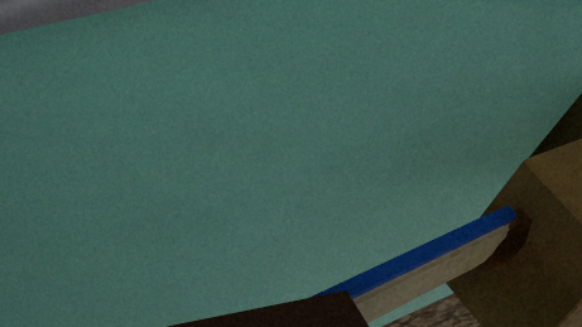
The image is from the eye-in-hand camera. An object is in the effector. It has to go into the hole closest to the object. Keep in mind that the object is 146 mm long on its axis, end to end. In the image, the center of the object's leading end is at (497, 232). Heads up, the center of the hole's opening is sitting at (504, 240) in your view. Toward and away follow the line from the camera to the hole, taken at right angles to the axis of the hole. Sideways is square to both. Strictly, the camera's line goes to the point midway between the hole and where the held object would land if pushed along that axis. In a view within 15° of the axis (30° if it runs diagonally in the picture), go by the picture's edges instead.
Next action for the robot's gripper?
Move the object 0.0017 m toward the bottom of the picture. Then guide it straight in.
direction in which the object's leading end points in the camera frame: [0.72, -0.21, 0.66]
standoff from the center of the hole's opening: 0.0008 m
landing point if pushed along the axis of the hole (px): (500, 230)
